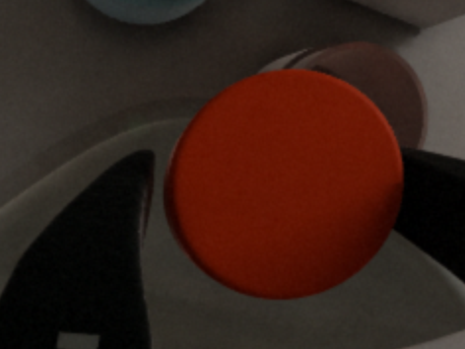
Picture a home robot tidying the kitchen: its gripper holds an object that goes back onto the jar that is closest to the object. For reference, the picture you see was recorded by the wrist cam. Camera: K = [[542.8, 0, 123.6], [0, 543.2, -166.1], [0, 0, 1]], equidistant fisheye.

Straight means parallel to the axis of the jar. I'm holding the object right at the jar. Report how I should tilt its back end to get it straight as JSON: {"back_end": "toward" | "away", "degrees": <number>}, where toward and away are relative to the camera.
{"back_end": "away", "degrees": 5}

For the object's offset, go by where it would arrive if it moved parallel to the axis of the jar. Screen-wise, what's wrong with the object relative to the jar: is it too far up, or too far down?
It's too far down on the screen.

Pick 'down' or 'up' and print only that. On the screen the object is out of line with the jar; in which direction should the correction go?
up

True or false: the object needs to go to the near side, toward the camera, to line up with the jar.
False

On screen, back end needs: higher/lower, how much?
Lower, 10°
